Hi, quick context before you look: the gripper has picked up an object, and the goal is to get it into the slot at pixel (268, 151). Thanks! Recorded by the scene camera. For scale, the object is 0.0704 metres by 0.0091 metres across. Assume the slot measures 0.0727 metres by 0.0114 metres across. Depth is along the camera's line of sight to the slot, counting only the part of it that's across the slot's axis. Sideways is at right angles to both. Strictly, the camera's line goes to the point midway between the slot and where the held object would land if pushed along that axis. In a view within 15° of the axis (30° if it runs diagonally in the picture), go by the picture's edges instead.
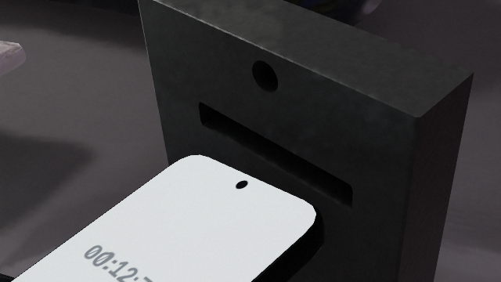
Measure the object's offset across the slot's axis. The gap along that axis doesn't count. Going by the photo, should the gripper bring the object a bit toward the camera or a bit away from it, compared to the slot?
A bit away from the camera, 8.9 mm.

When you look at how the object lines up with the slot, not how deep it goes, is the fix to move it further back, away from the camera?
Yes

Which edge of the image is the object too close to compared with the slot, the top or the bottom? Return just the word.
bottom

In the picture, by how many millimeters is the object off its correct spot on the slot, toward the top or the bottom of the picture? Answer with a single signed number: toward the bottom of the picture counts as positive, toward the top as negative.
+7.1 mm

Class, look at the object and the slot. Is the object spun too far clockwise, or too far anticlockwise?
anticlockwise

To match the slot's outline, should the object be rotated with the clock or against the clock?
with

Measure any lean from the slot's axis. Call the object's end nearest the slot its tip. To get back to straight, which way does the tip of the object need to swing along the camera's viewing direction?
Away from the camera

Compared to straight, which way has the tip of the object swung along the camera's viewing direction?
Toward the camera

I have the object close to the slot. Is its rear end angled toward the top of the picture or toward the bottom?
Bottom

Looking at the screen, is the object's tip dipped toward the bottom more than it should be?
No

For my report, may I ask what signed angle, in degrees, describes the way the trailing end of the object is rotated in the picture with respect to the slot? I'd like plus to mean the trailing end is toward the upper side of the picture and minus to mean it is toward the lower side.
-2°
